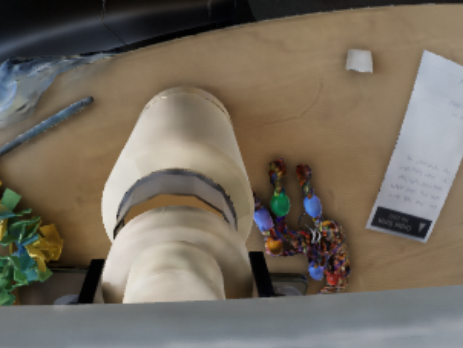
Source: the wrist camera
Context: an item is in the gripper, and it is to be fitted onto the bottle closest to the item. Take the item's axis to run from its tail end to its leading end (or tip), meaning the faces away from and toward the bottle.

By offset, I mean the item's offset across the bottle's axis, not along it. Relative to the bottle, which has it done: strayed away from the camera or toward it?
away
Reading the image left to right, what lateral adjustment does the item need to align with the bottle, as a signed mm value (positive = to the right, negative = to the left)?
-3 mm
